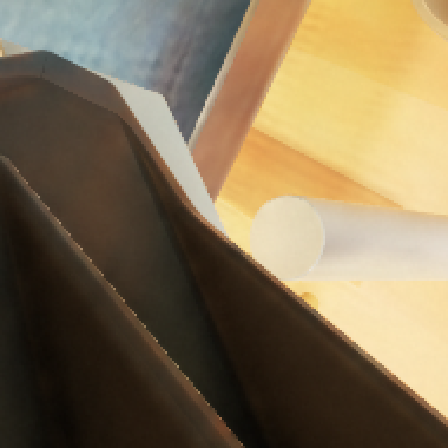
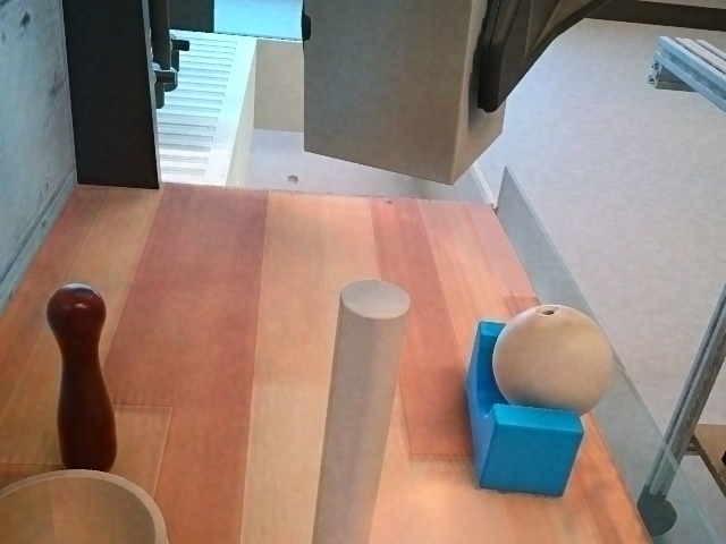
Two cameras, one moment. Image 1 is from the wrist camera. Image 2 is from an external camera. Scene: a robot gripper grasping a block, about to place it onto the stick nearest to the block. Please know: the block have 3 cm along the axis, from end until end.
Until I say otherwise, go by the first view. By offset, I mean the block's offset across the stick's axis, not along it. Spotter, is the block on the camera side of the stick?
No
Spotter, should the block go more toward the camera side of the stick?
Yes
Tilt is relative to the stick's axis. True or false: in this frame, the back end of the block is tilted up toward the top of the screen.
True
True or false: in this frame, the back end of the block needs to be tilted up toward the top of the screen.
False
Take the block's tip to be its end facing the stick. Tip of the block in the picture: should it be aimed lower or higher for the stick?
higher
